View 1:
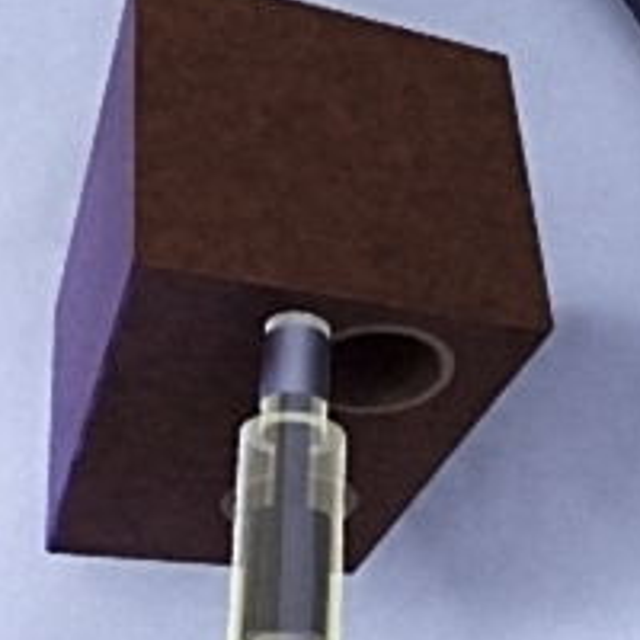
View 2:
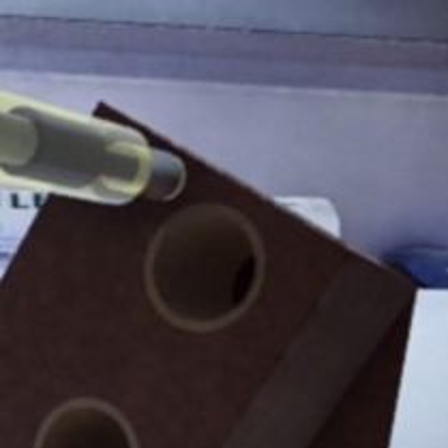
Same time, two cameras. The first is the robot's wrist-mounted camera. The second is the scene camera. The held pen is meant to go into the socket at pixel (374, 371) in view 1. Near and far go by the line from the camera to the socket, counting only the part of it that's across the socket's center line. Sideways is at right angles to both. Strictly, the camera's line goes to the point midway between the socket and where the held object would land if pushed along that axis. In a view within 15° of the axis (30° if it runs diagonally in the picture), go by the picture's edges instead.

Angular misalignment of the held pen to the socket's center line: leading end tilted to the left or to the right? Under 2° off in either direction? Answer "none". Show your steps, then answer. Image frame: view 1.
Leading end at (297, 328)
20 mm back along its center line: (289, 522)
If it were straight, that would be at (309, 514)
The difference has a component of 21.6 px to the left
At about 11.26 px/mm, that's 21.6 / 11.26 = 1.9 mm
Its tail end leans asin(1.9 / 20) = 5° that way, so its leading end points to the right
=> Right
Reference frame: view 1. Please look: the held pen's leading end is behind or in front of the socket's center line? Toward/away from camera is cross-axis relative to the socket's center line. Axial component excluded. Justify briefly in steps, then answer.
View 1: leading end at (297, 328), socket at (374, 371)
View 2: leading end at (165, 177), socket at (202, 267)
Let g be the gap along the axis, d the offset away from view 1's camera, and s the offset to the right in view 1
s ≈ -7.3 mm
In view 1 it looks -4.8 mm out along the axis: 0.84 g + 0.54 d + 0.02 s = -4.8
In view 2 it looks -9.7 mm across the axis (down is positive): 0.99 d - 0.13 s = -9.7
Solving: g = 1.4 mm, d = -10.8 mm
=> In front
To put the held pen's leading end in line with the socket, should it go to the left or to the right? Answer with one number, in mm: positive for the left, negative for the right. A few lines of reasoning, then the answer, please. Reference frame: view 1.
Leading end at (297, 328), socket at (374, 371)
Gap along the axis ≈ 1.4 mm
Pushed straight in, it lands at (296, 316)
Its miss has a component of 73.1 px to the left
Scale that way ≈ 9.99 px/mm
Offset = 73.1 / 9.99 = 7.3 mm
=> -7.3
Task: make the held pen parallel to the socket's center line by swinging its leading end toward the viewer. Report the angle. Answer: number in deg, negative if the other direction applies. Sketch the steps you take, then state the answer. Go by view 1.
Leading end at (297, 328)
20 mm back along its center line: (289, 522)
If it were straight, that would be at (309, 514)
The difference has a component of 8.1 px away from the viewer
At about 4.97 px/mm, that's 8.1 / 4.97 = 1.6 mm
Its tail end leans asin(1.6 / 20) = 5° that way, so its leading end points toward the viewer
=> -5
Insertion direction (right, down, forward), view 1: [-0.11, -0.90, 0.43]
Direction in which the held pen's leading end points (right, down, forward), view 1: [-0.01, -0.93, 0.36]
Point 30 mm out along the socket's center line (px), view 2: (93, 231)
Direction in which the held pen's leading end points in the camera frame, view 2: [0.62, -0.03, 0.79]
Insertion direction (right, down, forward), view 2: [0.52, 0.03, 0.85]
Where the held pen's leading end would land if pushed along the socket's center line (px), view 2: (170, 179)
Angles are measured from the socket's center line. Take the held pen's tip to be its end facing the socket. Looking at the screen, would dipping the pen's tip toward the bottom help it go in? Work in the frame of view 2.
Yes
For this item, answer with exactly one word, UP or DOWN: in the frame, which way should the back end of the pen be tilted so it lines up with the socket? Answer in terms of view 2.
UP
